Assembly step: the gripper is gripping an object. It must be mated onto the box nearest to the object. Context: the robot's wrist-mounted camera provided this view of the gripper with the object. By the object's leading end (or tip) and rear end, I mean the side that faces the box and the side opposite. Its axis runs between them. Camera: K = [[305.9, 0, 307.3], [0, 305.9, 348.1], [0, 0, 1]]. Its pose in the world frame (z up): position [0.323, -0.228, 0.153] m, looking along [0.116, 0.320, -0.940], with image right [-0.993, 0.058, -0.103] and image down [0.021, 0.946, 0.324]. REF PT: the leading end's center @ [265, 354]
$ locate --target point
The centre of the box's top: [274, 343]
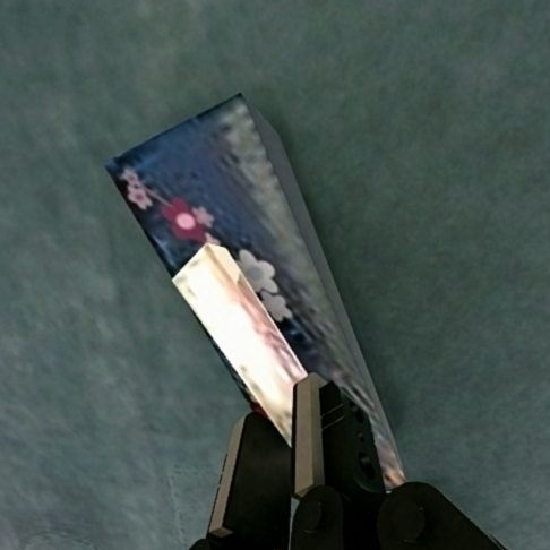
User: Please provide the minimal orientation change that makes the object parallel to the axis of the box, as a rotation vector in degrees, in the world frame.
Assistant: [-6, -13, 0]
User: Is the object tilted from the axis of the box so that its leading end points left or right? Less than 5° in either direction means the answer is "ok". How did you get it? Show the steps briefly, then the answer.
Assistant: Leading end at [265, 354]
10 mm back along its center line: [251, 362]
If it were straight, that would be at [258, 365]
The difference has a component of 6.9 px left
At about 3.02 px/mm, that's 6.9 / 3.02 = 2.3 mm
Its rear end leans asin(2.3 / 10) = 13° that way, so its leading end points right
Answer: right
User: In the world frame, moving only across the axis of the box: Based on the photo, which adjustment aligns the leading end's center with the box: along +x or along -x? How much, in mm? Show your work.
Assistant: Move right ≈ 0.2 mm, along [-1.00, 0.06, 0.00]
Move toward the bottom of the picture ≈ 0.6 mm, along [0.06, 1.00, 0.00]
x: 0.2 × -1.0 + 0.6 × 0.06 = -0.2 mm
Answer: -x, 0.2 mm
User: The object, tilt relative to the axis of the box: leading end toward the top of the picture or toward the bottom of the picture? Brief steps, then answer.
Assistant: Leading end at [265, 354]
10 mm back along its center line: [251, 362]
If it were straight, that would be at [258, 365]
The difference has a component of 2.6 px toward the top of the picture
At about 2.87 px/mm, that's 2.6 / 2.87 = 0.9 mm
Its rear end leans asin(0.9 / 10) = 5° that way, so its leading end points toward the bottom of the picture
Answer: down
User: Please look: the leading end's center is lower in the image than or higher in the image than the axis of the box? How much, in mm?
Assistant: higher, 0.6 mm
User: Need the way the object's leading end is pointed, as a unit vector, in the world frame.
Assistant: [-0.22, 0.11, -0.97]
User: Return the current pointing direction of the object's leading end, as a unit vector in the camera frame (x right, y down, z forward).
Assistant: [0.33, -0.22, 0.92]
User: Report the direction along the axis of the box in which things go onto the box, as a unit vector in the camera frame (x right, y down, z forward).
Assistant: [0.10, -0.32, 0.94]
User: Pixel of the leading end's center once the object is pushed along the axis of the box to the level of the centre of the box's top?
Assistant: [274, 342]
